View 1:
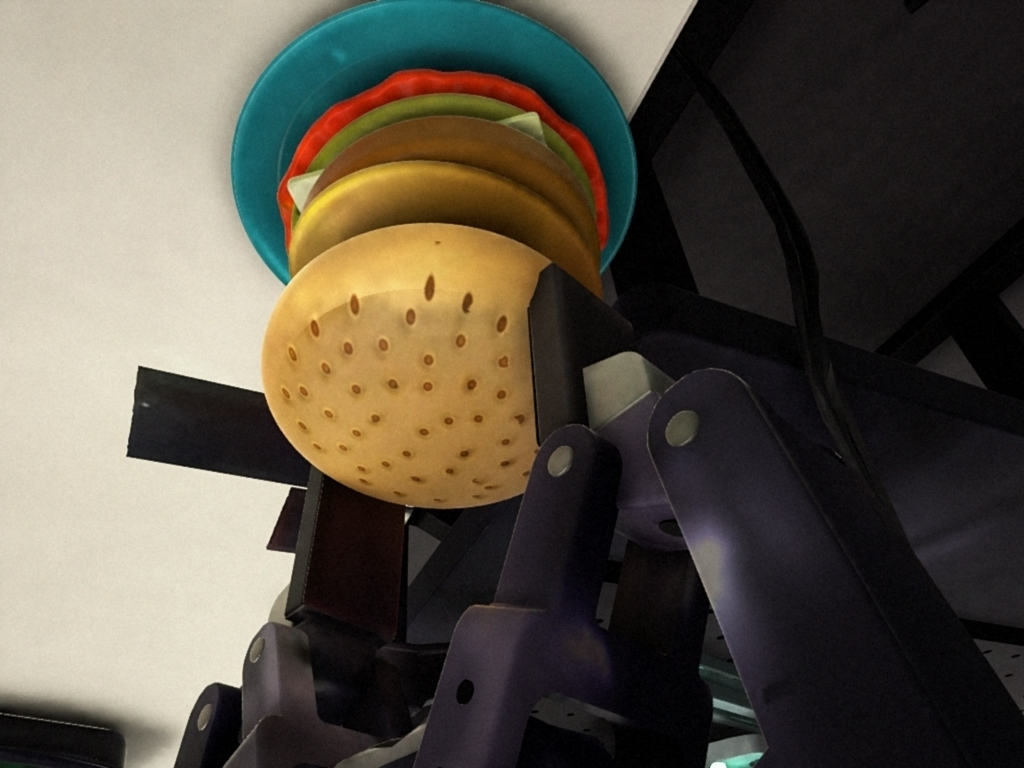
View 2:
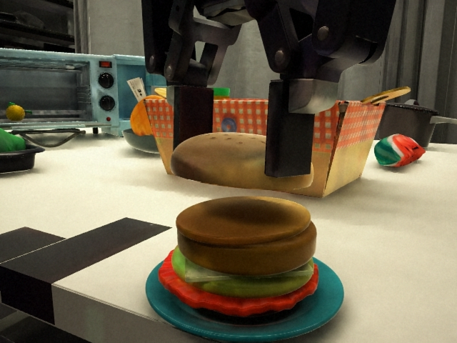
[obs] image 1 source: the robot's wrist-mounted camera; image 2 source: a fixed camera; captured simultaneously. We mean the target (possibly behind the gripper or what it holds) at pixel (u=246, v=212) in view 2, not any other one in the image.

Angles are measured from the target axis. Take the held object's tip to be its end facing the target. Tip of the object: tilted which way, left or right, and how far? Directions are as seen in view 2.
4.6° to the left
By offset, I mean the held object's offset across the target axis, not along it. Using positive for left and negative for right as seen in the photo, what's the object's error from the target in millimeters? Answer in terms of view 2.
+2.9 mm
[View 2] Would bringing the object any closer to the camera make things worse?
No
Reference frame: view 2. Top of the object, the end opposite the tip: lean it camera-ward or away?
Camera-ward
